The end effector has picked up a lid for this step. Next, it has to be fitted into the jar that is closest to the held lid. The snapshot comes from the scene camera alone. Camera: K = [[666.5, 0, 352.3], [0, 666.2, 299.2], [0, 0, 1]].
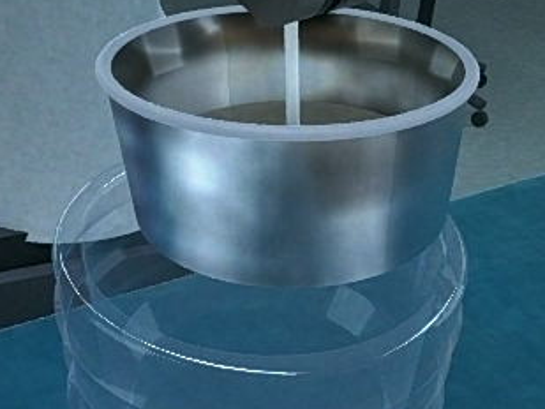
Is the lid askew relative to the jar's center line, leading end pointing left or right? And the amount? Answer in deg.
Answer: 4° right
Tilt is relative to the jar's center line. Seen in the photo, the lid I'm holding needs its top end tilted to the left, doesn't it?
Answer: No
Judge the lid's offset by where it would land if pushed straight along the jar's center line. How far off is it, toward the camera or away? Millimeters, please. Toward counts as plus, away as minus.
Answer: -4.5 mm
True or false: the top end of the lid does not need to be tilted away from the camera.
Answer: True
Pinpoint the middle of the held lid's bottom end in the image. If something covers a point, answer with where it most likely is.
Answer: (294, 197)
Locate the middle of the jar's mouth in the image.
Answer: (269, 226)
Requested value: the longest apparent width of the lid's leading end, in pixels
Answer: 312
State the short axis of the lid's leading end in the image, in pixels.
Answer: 155
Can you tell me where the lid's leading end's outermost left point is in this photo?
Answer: (138, 195)
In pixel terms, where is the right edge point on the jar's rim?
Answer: (445, 238)
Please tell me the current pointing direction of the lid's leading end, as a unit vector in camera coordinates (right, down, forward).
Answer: [-0.04, 0.79, 0.61]
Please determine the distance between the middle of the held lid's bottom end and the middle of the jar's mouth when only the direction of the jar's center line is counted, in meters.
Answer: 0.0027
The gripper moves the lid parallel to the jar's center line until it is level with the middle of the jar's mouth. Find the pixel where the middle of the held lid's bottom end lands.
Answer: (293, 211)
